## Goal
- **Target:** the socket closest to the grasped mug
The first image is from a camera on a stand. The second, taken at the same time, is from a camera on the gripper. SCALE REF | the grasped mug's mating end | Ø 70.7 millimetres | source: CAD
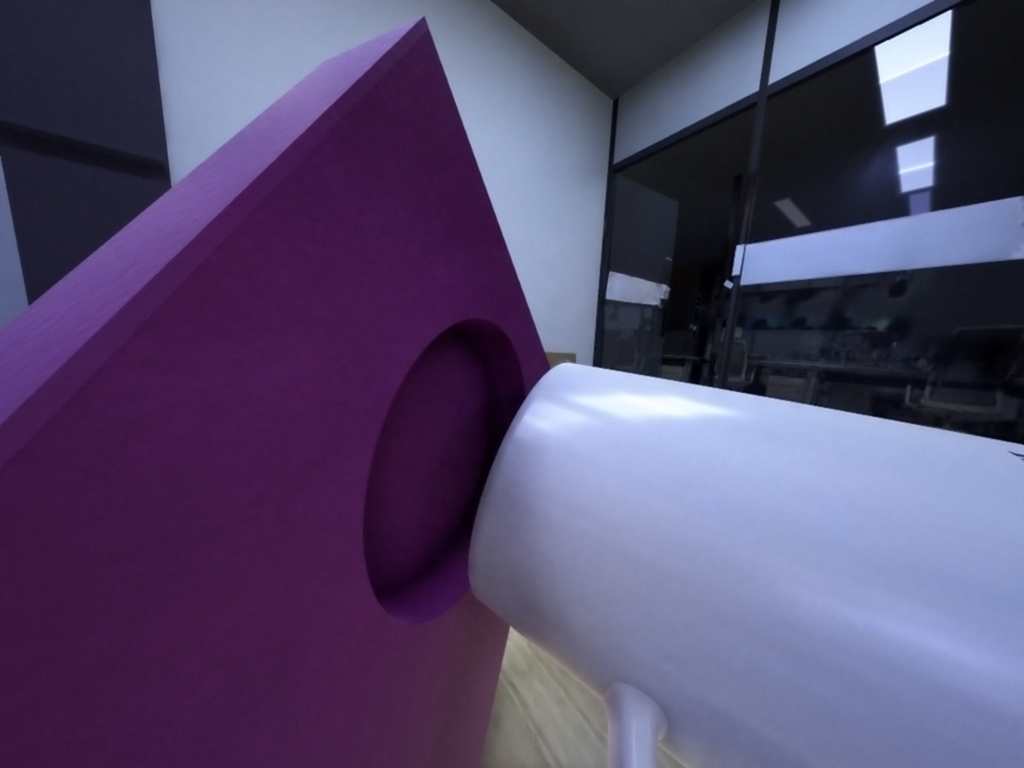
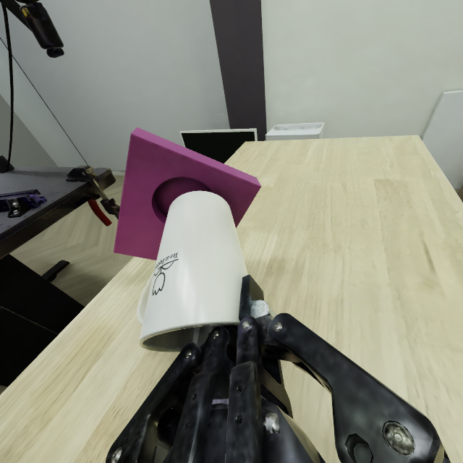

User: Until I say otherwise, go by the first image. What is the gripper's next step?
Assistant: Tilt the grasped mug's rear end 11 degrees toward the top of the picture, pivoting on its leading end. Shift the grasped mug 17.9 mm nearer to the camera. Then push it straight in.
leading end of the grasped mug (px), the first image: [531, 469]
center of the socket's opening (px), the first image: [478, 458]
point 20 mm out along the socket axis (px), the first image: [552, 473]
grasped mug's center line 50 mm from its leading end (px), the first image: [721, 553]
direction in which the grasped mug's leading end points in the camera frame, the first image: [-0.87, -0.28, 0.41]
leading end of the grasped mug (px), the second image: [200, 213]
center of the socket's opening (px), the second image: [185, 206]
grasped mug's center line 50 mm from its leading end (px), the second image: [201, 250]
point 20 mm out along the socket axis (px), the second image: [184, 216]
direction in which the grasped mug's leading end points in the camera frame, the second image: [-0.10, -0.78, 0.62]
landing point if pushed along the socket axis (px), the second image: [200, 208]
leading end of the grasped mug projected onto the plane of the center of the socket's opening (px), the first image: [502, 463]

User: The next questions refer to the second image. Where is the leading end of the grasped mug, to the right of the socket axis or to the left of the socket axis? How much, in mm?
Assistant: right, 17.7 mm

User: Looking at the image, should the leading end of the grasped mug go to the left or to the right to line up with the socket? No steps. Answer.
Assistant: left
